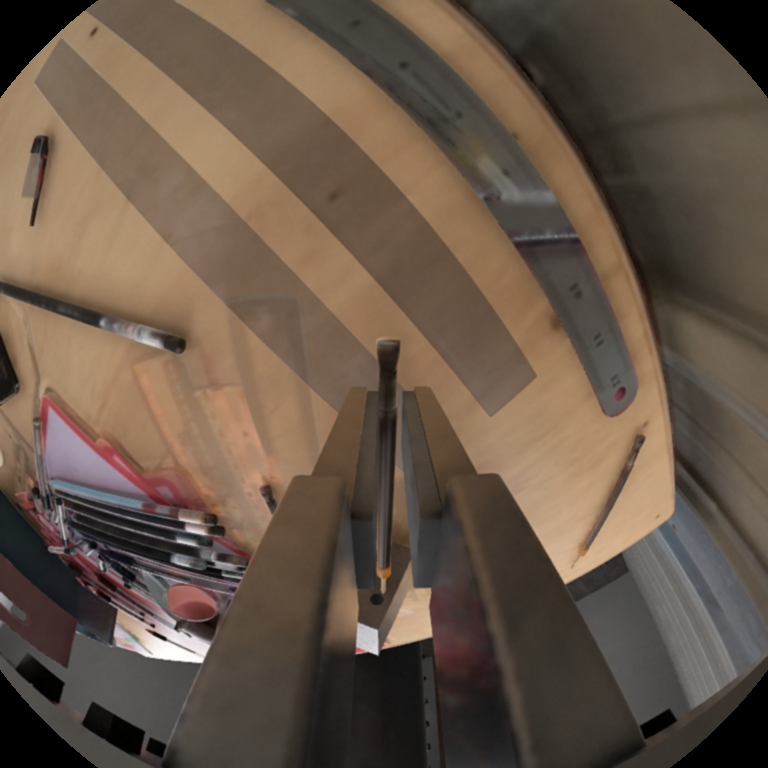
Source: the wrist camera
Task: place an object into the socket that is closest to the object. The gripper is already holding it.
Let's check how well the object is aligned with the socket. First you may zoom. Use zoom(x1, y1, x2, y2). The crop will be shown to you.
zoom(330, 550, 430, 650)
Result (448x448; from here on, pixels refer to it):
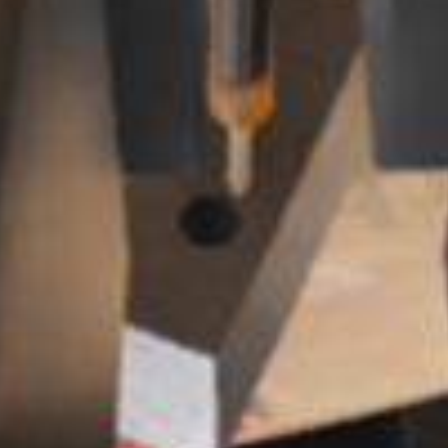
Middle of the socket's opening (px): (210, 221)
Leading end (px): (238, 192)
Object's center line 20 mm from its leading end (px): (240, 108)
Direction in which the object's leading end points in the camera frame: [-0.01, 0.89, 0.46]
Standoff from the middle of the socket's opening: 1.7 mm
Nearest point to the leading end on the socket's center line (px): (210, 215)
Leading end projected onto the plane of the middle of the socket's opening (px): (238, 198)
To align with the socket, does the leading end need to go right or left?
Left
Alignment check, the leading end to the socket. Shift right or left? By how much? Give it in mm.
Left, 3.1 mm
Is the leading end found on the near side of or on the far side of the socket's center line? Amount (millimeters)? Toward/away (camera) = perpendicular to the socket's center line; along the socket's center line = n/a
Far side, 3.0 mm
